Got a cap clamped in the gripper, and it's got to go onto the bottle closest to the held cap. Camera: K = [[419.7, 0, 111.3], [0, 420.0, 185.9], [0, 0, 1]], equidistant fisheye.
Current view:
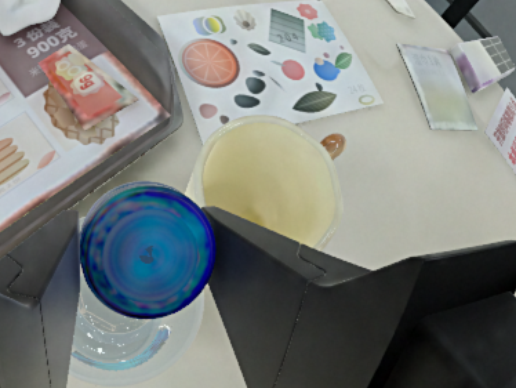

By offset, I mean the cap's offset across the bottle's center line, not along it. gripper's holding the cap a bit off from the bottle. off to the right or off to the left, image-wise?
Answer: to the right
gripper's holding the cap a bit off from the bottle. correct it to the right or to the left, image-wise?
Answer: to the left
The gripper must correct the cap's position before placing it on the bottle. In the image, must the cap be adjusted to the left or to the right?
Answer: To the left
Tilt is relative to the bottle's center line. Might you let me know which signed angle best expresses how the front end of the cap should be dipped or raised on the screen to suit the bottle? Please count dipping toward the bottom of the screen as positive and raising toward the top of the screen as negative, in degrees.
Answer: +23.5°
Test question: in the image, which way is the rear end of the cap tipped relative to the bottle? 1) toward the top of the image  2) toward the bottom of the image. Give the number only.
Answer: 2
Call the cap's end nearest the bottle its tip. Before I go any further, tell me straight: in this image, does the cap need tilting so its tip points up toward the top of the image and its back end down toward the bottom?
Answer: No
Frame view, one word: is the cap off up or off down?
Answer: up
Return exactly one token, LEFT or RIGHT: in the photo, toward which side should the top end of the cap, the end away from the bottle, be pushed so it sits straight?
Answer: LEFT
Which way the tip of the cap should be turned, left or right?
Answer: It should be turned to the right.
